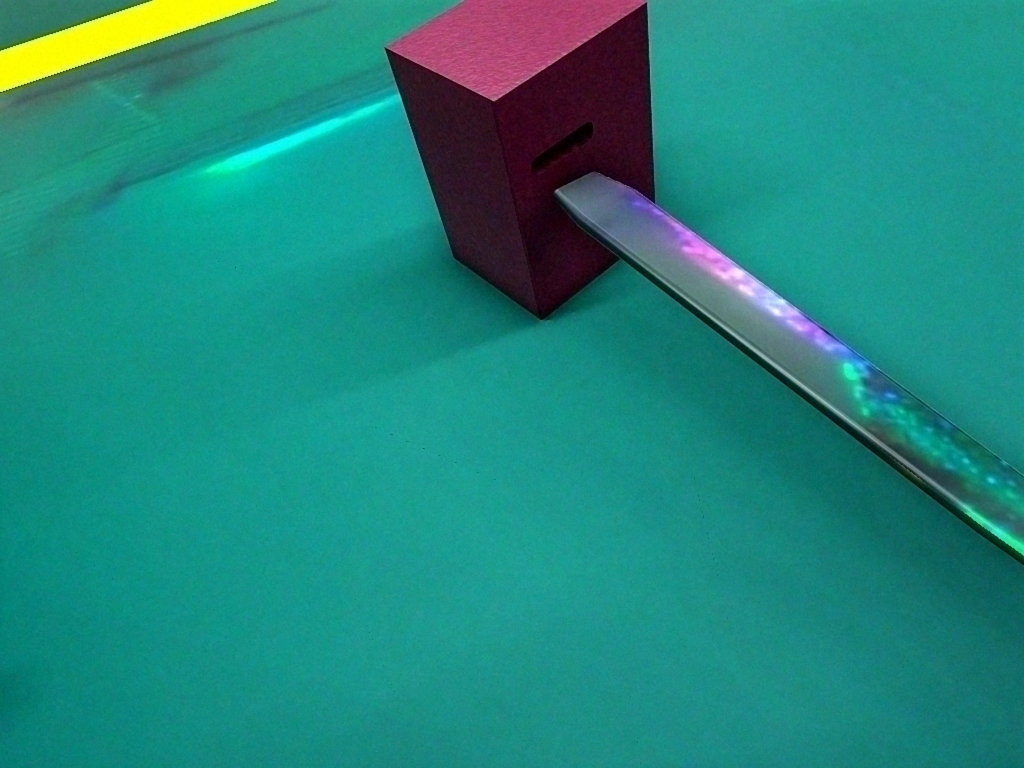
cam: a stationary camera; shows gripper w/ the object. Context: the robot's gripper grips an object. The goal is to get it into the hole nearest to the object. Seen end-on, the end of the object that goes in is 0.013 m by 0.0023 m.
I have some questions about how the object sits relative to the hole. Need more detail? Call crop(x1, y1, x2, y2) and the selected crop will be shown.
crop(430, 50, 800, 420)
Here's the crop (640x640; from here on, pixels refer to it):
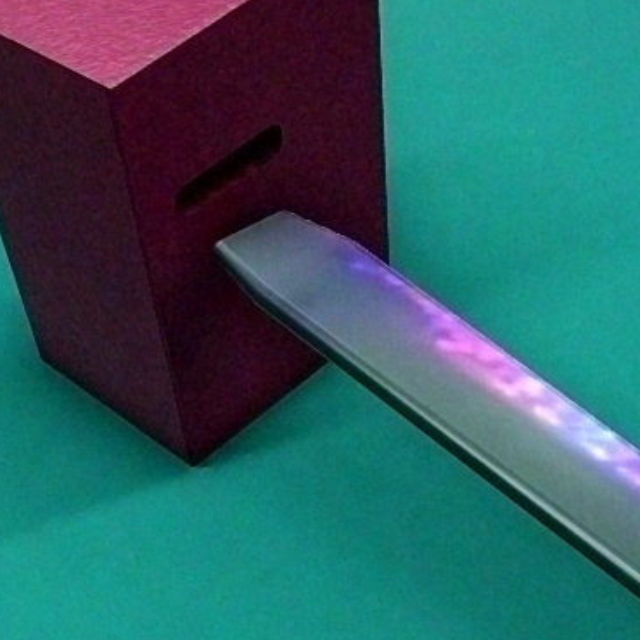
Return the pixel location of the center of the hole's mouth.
(229, 171)
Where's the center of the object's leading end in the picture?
(250, 232)
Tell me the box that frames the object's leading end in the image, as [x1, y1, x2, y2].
[209, 208, 289, 256]
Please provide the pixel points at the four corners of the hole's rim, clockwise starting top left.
(172, 193), (279, 119), (283, 150), (178, 224)
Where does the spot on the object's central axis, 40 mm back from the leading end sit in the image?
(561, 465)
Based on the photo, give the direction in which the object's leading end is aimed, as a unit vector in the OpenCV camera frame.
[-0.62, -0.62, 0.48]
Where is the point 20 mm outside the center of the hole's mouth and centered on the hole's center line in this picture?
(383, 249)
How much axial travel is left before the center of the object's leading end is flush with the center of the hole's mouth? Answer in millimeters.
3 mm
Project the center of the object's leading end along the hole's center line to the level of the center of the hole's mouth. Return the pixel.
(231, 222)
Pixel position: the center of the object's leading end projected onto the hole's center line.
(249, 181)
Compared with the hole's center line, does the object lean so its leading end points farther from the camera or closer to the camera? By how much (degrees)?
Closer, 3 deg
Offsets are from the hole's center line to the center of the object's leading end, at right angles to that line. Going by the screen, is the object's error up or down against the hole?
The error is down on the screen.
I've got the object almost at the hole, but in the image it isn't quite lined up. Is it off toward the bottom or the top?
bottom
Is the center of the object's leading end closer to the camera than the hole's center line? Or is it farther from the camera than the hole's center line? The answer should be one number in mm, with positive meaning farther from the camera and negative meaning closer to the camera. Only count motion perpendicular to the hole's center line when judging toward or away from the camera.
4
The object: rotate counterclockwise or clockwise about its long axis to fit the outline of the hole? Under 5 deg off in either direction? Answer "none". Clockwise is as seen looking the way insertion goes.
Counterclockwise
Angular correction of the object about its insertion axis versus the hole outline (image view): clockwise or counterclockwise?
counterclockwise
